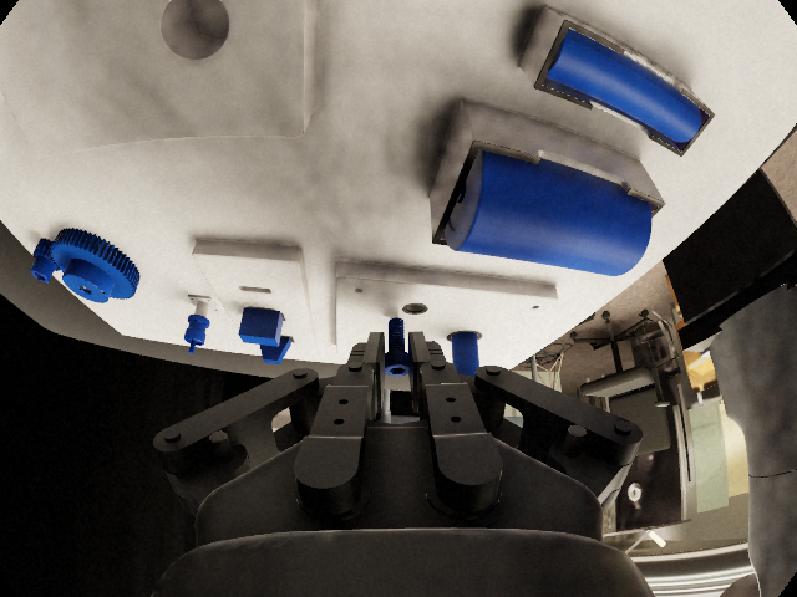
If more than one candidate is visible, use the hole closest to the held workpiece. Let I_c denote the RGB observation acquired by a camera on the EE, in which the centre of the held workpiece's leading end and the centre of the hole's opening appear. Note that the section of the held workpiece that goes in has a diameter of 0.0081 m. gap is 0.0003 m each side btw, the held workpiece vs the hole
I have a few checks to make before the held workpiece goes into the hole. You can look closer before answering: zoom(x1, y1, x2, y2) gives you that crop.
zoom(330, 280, 460, 410)
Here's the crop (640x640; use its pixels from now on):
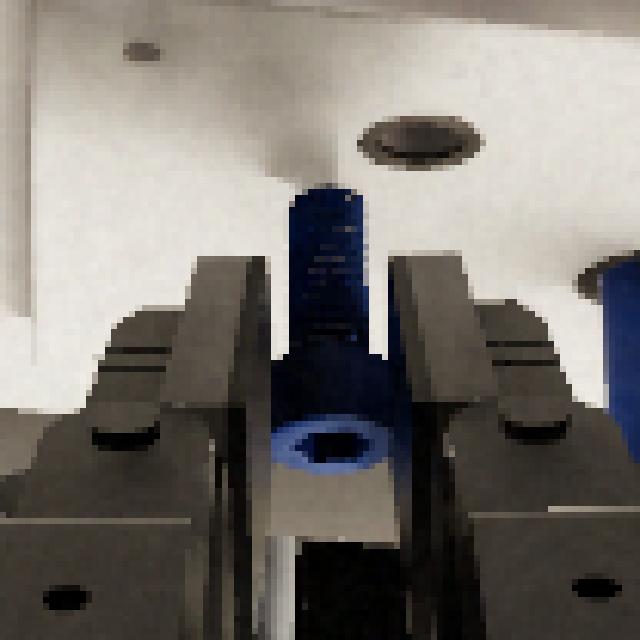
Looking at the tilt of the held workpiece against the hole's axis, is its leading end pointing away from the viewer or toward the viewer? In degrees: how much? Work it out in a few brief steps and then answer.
If it were straight, the held workpiece would be seen about 66° from end-on
It's seen about 55° from end-on
Its tail end leans 66 - 55 = 11° toward the viewer, so its leading end points away from the viewer
=> 11° away
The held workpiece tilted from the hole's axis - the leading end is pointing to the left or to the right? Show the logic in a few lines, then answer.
Leading end at (326, 204)
20 mm back along its center line: (330, 370)
If it were straight, that would be at (323, 386)
The difference has a component of 7.6 px to the right
At about 10.17 px/mm, that's 7.6 / 10.17 = 0.7 mm
Its tail end leans asin(0.7 / 20) = 2° that way, so its leading end points to the left
=> left
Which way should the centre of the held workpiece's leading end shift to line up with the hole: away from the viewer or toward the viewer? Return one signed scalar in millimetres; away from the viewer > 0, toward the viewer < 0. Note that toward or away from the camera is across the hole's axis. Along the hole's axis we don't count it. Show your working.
Leading end at (326, 204), hole at (421, 143)
Gap along the axis ≈ 3.3 mm
Pushed straight in, it lands at (327, 176)
Its miss has a component of 33.4 px away from the viewer
Scale that way ≈ 4.19 px/mm
Offset = 33.4 / 4.19 = 8.0 mm
=> -8.0
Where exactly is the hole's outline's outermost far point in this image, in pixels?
(419, 162)
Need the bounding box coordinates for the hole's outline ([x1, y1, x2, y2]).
[377, 123, 464, 162]
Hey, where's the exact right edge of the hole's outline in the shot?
(465, 143)
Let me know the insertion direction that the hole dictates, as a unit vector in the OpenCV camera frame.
[0.01, -0.88, 0.47]
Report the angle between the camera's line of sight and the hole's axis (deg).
64
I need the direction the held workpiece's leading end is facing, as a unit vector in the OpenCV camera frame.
[-0.02, -0.78, 0.63]
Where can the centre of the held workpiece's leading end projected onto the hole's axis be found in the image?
(421, 172)
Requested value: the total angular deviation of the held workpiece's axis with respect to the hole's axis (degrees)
11
